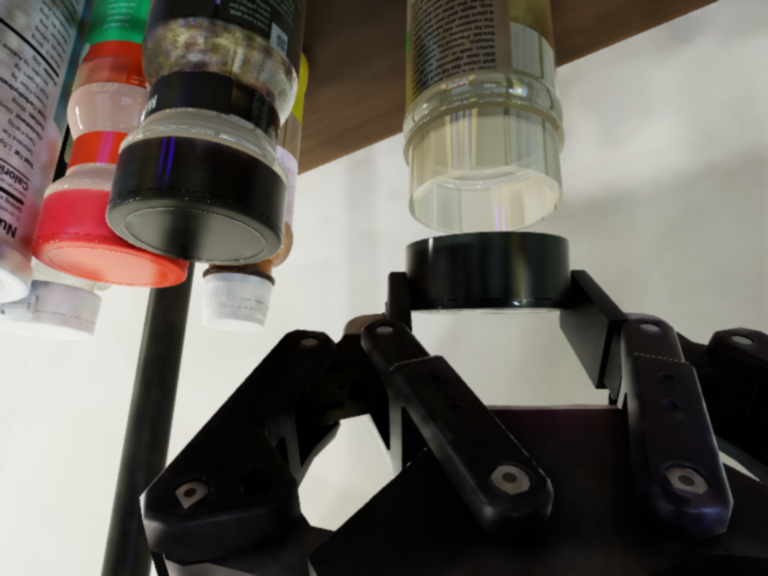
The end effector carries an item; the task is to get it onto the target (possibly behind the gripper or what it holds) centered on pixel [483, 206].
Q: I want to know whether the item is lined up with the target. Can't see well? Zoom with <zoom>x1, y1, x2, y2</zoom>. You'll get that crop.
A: <zoom>320, 110, 580, 370</zoom>
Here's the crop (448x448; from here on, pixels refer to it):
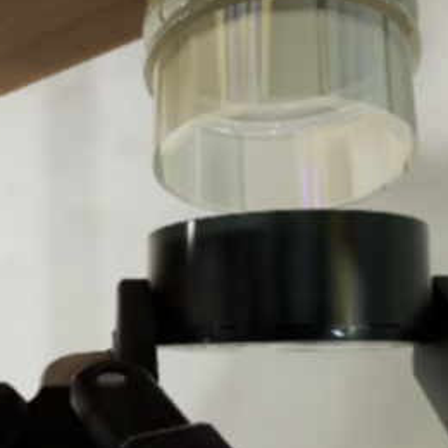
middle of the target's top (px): (281, 165)
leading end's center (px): (282, 235)
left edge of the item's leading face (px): (147, 241)
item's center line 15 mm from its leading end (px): (284, 311)
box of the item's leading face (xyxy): [145, 208, 428, 255]
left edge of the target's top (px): (159, 174)
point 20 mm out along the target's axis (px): (285, 261)
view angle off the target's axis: 63.3°
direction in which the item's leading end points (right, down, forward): [-0.01, -1.00, 0.08]
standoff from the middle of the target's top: 0.0126 m
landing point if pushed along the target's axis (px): (280, 177)
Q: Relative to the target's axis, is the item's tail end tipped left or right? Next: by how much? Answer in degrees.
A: 0.7° left
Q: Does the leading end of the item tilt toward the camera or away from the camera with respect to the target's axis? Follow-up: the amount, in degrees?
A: 12.9° toward
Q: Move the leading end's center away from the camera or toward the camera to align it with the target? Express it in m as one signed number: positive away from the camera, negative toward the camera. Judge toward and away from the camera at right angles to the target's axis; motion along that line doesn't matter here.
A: -0.0050
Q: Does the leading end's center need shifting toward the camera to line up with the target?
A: yes
